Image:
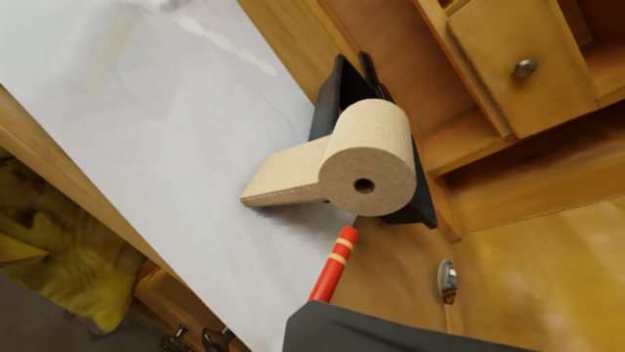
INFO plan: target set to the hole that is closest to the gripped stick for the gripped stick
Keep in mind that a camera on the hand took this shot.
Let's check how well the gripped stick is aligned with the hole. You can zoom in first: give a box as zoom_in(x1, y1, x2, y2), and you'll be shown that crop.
zoom_in(320, 130, 490, 300)
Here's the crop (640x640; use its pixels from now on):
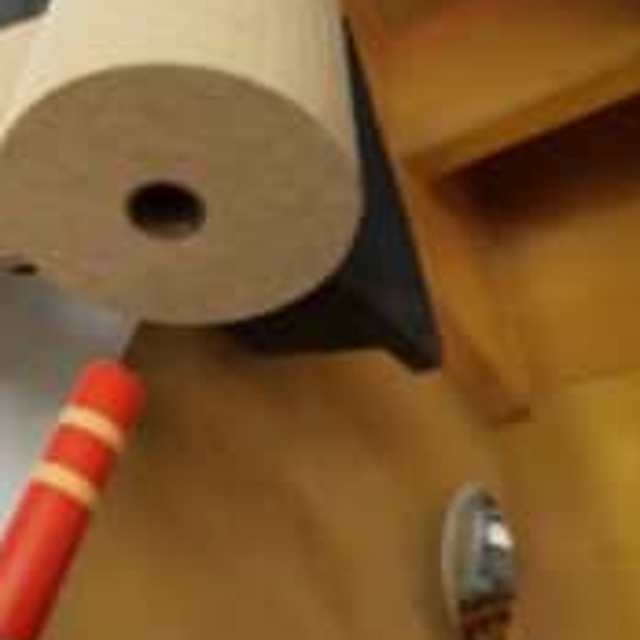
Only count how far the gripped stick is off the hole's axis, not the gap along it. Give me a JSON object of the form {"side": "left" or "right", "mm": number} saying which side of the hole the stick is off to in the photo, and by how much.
{"side": "left", "mm": 3}
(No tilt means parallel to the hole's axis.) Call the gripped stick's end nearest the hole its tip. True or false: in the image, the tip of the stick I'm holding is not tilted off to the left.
True
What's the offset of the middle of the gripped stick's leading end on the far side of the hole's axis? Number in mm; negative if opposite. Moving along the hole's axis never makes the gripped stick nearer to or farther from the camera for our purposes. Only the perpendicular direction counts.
5
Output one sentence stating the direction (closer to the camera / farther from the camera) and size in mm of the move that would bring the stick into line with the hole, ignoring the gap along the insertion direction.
Move it 5 mm closer to the camera.
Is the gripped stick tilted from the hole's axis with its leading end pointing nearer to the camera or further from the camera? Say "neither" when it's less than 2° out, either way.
Nearer
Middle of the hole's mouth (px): [164, 210]
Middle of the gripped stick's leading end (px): [118, 375]
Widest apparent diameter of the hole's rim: 72 px
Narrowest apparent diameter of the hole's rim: 50 px
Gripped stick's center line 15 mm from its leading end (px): [63, 494]
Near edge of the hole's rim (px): [168, 185]
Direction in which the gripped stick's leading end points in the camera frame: [0.48, -0.69, 0.54]
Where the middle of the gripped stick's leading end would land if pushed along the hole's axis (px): [140, 232]
